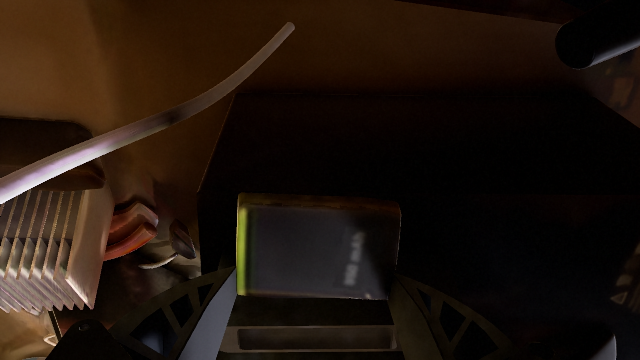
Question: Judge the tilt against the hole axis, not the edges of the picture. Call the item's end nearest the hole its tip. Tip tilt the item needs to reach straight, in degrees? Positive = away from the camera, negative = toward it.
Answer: +8°
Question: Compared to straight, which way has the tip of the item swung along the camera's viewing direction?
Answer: Toward the camera
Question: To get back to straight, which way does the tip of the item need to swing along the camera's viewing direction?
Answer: Away from the camera
